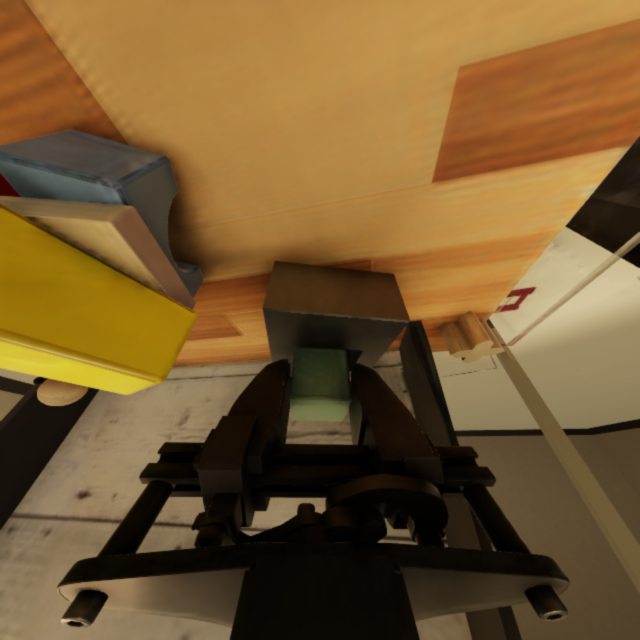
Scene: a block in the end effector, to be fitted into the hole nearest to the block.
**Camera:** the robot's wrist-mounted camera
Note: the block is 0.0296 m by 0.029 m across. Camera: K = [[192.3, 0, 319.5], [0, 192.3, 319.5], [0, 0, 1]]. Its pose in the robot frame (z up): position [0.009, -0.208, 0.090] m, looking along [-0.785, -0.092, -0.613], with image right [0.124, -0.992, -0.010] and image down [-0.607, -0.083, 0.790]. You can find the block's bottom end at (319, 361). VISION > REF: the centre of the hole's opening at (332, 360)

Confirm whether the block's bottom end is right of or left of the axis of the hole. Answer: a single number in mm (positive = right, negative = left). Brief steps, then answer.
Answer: Leading end at (319, 361), hole at (332, 360)
Gap along the axis ≈ 2.2 mm
Pushed straight in, it lands at (319, 358)
Its miss has a component of 13.3 px left
Scale that way ≈ 1.58 px/mm
Offset = 13.3 / 1.58 = 8.4 mm
Answer: -8.4
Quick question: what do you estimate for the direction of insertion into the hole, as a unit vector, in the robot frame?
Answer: [0.00, 0.00, -1.00]
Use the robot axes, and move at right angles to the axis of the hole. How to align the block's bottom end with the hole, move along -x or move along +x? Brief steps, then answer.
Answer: Move right ≈ 8.4 mm, along [0.15, -0.99, 0.00]
Move farther from the camera ≈ 3.4 mm, along [-0.99, -0.15, 0.00]
x: 8.4 × 0.15 + 3.4 × -0.99 = -2.1 mm
Answer: -x
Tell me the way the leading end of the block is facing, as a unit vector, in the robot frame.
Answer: [-0.15, -0.01, -0.99]
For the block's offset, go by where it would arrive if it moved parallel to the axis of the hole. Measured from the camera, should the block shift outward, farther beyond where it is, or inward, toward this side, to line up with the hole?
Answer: Outward
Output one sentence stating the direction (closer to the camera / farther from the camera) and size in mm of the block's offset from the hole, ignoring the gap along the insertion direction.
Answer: The block is 3.4 mm closer to the camera.
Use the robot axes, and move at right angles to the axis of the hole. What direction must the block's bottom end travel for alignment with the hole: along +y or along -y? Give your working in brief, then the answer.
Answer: Move right ≈ 8.4 mm, along [0.15, -0.99, 0.00]
Move farther from the camera ≈ 3.4 mm, along [-0.99, -0.15, 0.00]
y: 8.4 × -0.99 + 3.4 × -0.15 = -8.8 mm
Answer: -y
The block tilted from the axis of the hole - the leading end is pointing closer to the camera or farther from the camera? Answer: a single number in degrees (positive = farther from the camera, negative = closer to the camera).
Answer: 9
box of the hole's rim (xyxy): [306, 346, 363, 371]
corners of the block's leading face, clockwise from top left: (294, 345), (346, 348), (339, 374), (295, 373)
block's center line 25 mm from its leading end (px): (318, 401)
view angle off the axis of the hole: 64 deg
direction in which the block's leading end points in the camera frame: [0.00, -0.69, 0.72]
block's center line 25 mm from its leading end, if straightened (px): (318, 404)
